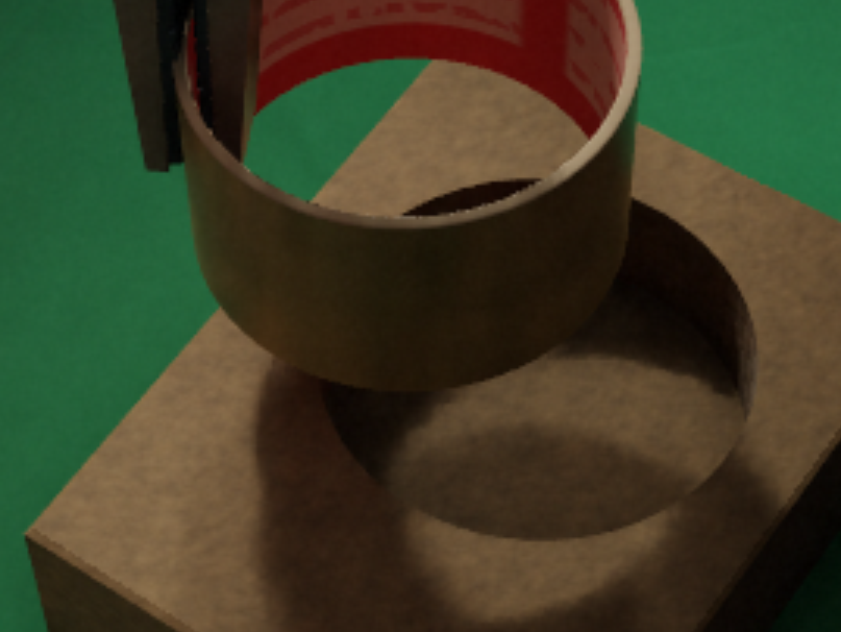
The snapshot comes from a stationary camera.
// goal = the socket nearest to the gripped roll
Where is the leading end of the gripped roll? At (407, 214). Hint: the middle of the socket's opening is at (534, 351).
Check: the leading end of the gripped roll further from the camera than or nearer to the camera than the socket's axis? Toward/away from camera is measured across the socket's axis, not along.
Further
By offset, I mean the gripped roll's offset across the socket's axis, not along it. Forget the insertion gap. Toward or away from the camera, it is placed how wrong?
Too far away from the camera
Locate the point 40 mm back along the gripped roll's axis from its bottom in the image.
(405, 76)
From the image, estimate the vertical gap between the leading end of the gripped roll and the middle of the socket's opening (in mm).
31 mm
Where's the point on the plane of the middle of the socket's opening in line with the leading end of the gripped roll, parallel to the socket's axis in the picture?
(410, 309)
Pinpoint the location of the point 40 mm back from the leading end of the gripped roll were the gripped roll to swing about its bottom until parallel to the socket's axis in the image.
(403, 79)
